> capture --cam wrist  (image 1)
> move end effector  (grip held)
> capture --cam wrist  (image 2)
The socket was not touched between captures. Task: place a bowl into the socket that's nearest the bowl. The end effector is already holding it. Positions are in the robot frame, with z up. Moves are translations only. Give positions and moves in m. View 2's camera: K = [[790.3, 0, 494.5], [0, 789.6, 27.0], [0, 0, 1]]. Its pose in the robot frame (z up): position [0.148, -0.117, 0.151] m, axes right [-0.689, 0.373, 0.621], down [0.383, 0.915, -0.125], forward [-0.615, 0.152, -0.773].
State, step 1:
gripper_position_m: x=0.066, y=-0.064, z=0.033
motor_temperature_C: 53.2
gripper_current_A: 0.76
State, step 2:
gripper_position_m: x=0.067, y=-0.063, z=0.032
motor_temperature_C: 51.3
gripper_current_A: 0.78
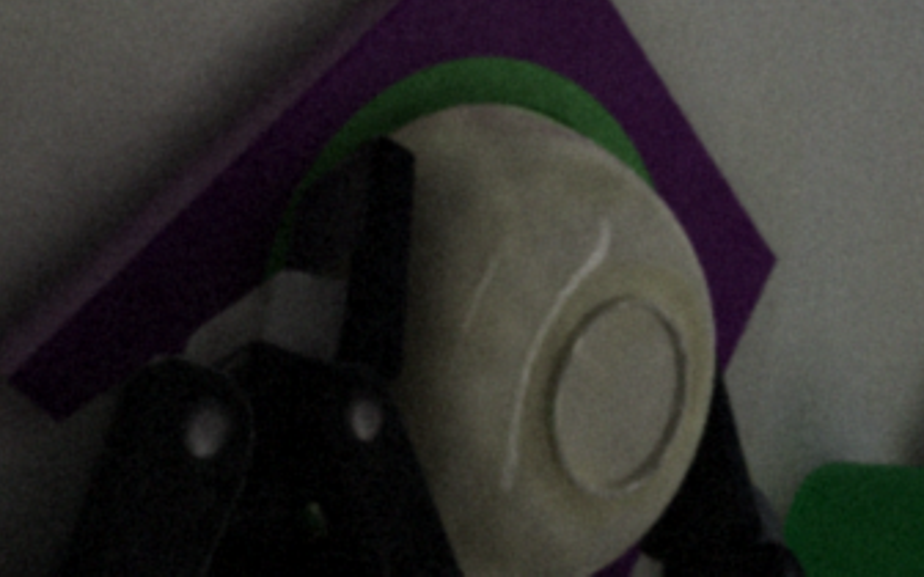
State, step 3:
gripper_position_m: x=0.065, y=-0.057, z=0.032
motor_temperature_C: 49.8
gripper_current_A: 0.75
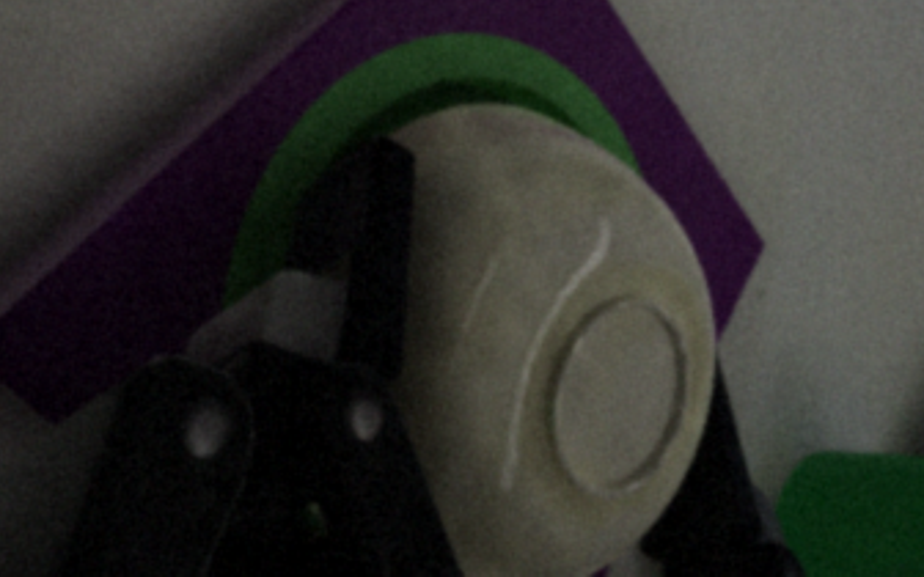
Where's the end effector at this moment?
x=0.065, y=-0.057, z=0.032
